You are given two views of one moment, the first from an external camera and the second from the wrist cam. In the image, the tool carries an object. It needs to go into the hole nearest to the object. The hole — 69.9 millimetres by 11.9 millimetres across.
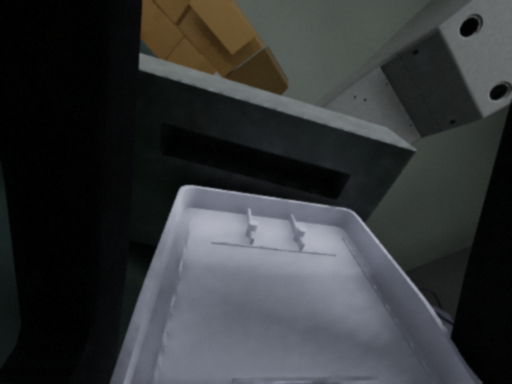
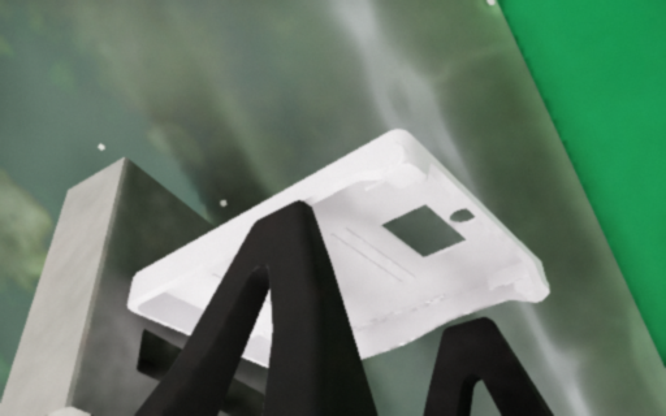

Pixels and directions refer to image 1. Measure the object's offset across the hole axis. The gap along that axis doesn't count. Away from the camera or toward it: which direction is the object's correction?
Toward the camera.

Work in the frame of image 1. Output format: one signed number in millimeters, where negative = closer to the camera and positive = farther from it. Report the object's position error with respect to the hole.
15

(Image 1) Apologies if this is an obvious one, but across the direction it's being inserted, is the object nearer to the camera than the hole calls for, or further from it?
further

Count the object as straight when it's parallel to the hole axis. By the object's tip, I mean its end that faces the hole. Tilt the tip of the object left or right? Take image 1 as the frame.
Right

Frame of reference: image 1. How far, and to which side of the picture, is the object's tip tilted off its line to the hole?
9° to the left

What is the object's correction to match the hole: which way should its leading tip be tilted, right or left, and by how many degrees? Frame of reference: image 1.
Right, 9 degrees

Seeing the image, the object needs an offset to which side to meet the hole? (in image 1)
The left

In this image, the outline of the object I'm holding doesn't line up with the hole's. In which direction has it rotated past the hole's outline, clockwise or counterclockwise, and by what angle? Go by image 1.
Counterclockwise, 2°.

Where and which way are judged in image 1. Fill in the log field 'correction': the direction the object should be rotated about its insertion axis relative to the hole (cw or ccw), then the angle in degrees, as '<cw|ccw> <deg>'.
cw 2

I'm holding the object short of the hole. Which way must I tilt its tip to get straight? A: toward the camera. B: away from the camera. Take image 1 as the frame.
A

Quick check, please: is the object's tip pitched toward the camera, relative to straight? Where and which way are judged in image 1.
No

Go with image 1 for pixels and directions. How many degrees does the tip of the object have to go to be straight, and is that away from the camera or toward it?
3°, toward the camera
